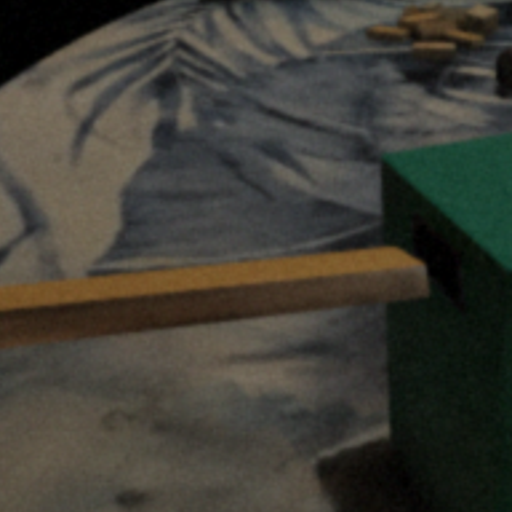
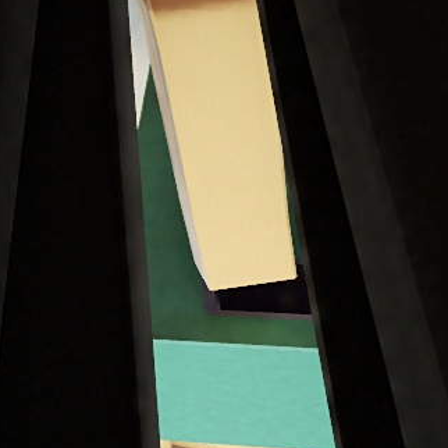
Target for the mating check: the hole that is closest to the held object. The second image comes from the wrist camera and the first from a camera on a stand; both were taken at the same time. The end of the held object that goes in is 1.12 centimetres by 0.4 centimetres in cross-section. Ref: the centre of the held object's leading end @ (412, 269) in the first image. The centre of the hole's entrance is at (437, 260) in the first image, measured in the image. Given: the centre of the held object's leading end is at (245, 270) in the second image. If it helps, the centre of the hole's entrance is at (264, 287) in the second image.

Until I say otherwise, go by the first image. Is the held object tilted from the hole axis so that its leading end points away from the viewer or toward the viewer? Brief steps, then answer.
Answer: If it were straight, the held object would be seen about 70° from end-on
It's seen about 68° from end-on
Its back end leans 70 - 68 = 2° toward the viewer, so its leading end points away from the viewer
Answer: Away
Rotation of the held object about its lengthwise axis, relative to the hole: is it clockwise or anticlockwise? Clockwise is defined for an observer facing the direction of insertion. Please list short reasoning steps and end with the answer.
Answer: Across its leading end, its midline runs from (412, 254) to (412, 285)
Matched to the hole, that would run from (413, 255) to (411, 283)
So it's rolled about 12° anticlockwise
Answer: Anticlockwise
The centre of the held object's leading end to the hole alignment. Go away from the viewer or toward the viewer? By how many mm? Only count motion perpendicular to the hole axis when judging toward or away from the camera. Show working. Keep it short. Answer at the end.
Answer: The first image: leading end at (412, 269), hole at (437, 260)
The second image: leading end at (245, 270), hole at (264, 287)
Let g be the gap along the axis, d the offset away from the first image's camera, and s the offset downward in the first image
s ≈ 0.5 mm
In the first image it looks 3.5 mm out along the axis: 0.93 g + 0.38 d = 3.5
In the second image it looks -1.8 mm across the axis (right is positive): 0.96 d - 0.29 s = -1.8
Solving: g = 4.5 mm, d = -1.7 mm
Answer: 1.7 mm away
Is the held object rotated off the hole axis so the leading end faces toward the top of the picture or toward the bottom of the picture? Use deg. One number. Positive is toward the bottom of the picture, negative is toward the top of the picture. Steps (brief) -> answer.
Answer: Leading end at (412, 269)
30 mm back along its center line: (173, 297)
If it were straight, that would be at (177, 321)
The difference has a component of 24.4 px toward the top of the picture
At about 8.64 px/mm, that's 24.4 / 8.64 = 2.8 mm
Its back end leans asin(2.8 / 30) = 5° that way, so its leading end points toward the bottom of the picture
Answer: +5
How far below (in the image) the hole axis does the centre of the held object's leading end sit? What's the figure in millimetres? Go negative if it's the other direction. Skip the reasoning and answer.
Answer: +0.5
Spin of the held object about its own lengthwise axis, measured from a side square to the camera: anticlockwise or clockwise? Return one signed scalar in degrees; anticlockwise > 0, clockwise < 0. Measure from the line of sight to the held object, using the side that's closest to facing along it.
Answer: -16
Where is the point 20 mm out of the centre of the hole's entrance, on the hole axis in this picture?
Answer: (293, 292)
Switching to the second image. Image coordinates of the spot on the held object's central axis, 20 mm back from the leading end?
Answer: (228, 186)
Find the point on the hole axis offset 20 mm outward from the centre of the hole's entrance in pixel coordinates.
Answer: (249, 191)
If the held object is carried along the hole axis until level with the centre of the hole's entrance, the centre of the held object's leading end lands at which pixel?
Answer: (249, 289)
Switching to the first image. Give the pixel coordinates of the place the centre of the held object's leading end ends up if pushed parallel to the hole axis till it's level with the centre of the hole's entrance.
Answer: (443, 263)
